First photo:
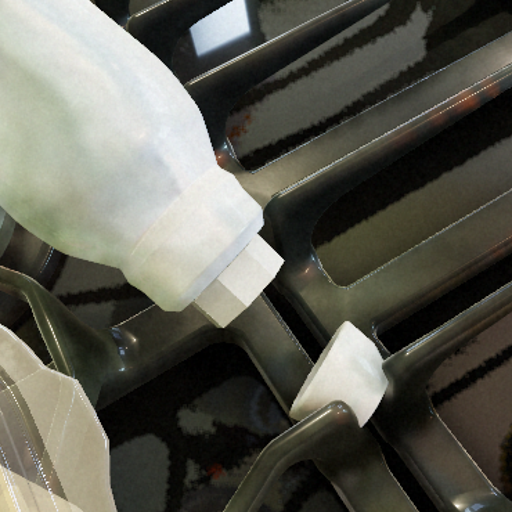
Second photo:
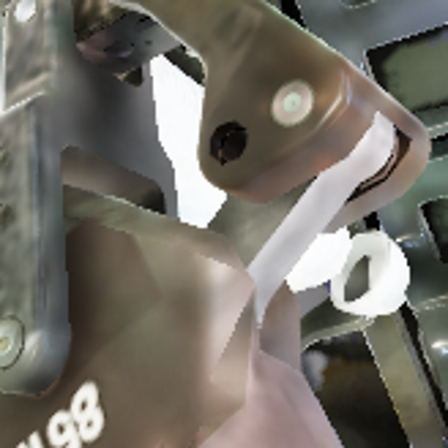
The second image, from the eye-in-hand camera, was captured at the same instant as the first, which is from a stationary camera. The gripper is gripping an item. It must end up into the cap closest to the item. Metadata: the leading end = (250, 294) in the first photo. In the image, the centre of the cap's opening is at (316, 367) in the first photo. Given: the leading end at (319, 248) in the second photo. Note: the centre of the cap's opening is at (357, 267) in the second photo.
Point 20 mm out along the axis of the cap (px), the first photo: (257, 331)
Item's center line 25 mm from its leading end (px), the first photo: (181, 229)
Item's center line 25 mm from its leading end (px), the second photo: (275, 225)
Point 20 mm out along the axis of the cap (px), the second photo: (318, 243)
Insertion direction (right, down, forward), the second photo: [0.75, 0.53, 0.40]
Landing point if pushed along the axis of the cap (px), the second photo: (372, 281)
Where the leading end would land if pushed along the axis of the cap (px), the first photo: (332, 344)
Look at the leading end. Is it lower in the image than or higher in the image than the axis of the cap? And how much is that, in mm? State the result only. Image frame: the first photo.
8 mm higher
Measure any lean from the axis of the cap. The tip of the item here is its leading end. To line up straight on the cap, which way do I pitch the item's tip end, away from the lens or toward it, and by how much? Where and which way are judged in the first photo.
Toward the lens, 15°
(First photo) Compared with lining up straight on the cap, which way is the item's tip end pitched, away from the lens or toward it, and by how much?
Away from the lens, 15°
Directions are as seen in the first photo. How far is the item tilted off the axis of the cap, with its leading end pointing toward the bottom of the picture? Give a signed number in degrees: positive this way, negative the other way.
+12
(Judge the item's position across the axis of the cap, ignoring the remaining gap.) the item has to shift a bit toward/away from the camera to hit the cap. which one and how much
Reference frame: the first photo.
away, 9 mm
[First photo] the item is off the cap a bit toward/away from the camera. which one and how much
toward, 9 mm
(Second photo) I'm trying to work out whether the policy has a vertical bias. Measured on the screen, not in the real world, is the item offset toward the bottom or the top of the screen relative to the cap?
Bottom
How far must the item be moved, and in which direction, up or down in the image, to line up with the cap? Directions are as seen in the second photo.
1 mm up
